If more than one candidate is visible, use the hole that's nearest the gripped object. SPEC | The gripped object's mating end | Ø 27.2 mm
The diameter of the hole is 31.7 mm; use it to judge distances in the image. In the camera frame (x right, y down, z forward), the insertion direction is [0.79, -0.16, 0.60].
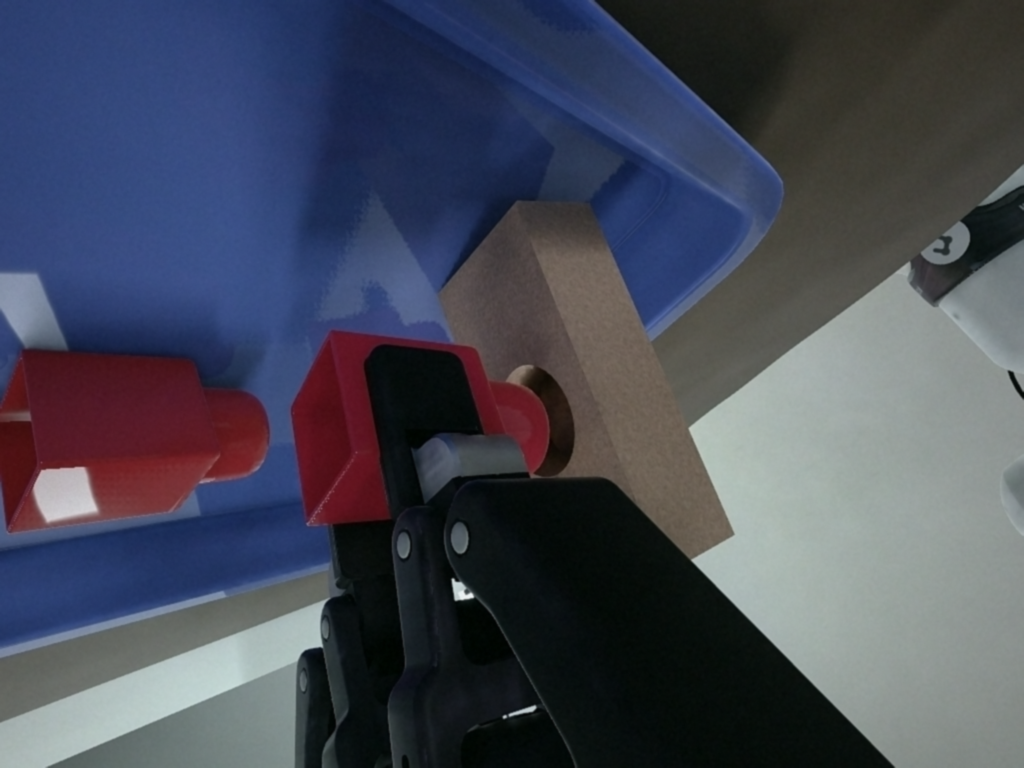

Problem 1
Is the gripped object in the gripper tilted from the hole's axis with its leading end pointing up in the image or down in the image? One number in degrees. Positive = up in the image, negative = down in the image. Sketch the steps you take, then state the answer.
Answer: Leading end at (525, 432)
50 mm back along its center line: (348, 429)
If it were straight, that would be at (352, 480)
The difference has a component of 49.9 px up in the image
At about 4.5 px/mm, that's 49.9 / 4.5 = 11.1 mm
Its rear end leans asin(11.1 / 50) = 13° that way, so its leading end points down in the image
Answer: -13

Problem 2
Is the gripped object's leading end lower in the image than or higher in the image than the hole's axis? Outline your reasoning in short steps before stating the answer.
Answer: Leading end at (525, 432), hole at (534, 421)
Gap along the axis ≈ 4.1 mm
Pushed straight in, it lands at (536, 429)
Its miss has a component of 8.4 px down in the image
Scale that way ≈ 3.6 px/mm
Offset = 8.4 / 3.6 = 2.3 mm
Answer: lower
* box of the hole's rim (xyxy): [500, 365, 574, 477]
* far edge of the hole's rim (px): (503, 430)
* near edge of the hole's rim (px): (571, 411)
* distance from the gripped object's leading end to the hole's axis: 2.3 mm
